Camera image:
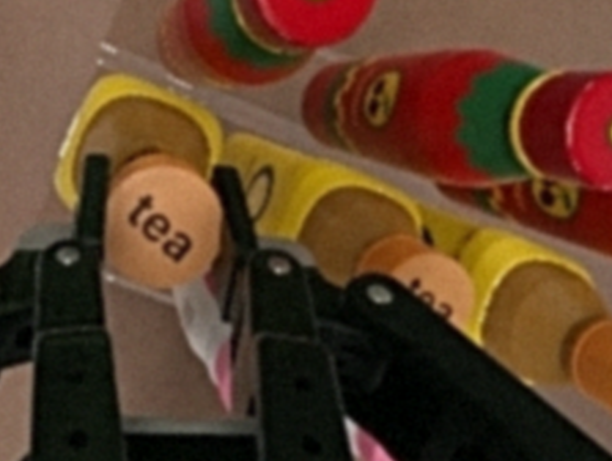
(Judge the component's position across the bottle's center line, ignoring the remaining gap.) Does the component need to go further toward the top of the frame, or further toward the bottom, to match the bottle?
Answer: Further toward the top
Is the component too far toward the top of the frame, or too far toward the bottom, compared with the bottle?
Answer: Too far toward the bottom
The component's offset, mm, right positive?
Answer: 1 mm
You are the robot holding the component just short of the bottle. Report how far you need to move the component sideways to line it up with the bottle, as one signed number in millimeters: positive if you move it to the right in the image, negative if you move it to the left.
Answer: -1 mm
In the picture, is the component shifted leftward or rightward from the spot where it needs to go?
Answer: It's shifted rightward.
